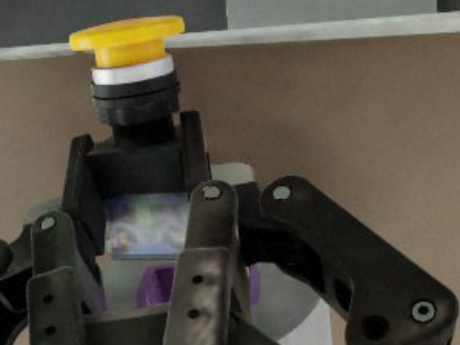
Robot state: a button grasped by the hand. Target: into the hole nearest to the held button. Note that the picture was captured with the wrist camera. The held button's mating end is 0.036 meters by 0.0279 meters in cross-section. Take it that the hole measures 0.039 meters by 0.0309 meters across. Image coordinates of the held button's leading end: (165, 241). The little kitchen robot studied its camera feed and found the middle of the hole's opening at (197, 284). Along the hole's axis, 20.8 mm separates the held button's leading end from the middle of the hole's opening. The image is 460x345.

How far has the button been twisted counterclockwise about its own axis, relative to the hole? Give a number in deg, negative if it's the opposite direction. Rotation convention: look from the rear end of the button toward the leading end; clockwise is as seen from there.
-13
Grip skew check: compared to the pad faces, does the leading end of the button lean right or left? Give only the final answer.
Left
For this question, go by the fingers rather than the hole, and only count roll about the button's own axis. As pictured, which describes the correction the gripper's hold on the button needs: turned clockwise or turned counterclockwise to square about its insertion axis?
It needs to be turned counterclockwise.
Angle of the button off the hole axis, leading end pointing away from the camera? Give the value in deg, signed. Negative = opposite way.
-1
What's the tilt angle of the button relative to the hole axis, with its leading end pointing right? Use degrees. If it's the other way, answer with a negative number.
-1
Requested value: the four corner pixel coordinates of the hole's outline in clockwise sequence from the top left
(149, 270), (246, 255), (254, 299), (142, 314)
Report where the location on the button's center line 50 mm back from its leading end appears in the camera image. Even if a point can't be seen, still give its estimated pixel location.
(139, 105)
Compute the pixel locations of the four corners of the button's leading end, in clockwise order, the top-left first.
(133, 225), (220, 222), (204, 259), (106, 259)
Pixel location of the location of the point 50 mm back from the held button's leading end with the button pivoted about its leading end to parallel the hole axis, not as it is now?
(136, 107)
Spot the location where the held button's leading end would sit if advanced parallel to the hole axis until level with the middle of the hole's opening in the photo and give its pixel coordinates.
(176, 288)
